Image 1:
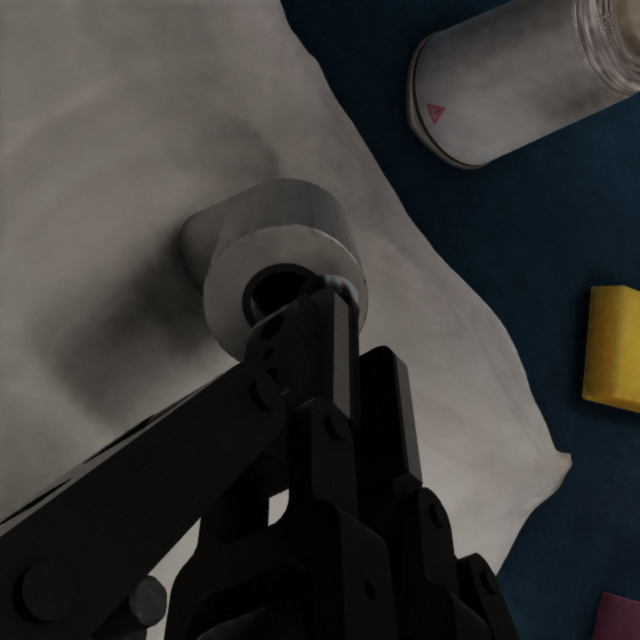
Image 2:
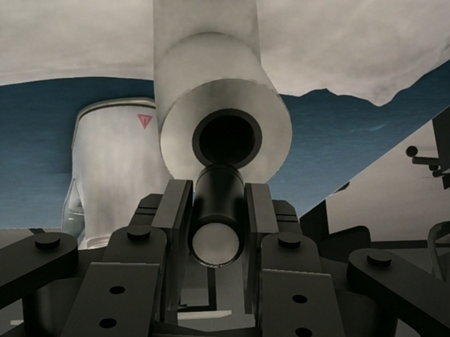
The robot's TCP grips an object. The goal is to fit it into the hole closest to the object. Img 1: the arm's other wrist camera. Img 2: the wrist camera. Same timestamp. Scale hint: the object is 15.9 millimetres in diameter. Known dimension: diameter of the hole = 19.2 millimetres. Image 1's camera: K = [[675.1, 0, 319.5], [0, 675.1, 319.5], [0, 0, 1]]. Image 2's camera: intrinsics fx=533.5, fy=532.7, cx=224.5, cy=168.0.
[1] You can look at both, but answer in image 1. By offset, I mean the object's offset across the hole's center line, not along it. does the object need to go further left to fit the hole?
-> yes
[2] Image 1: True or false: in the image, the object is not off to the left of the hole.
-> True
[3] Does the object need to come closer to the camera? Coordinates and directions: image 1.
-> No.
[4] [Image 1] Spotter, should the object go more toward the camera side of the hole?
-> No
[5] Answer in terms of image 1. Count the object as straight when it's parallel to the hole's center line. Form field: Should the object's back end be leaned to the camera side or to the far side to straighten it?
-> The back end should be leaned 15° to the camera side.
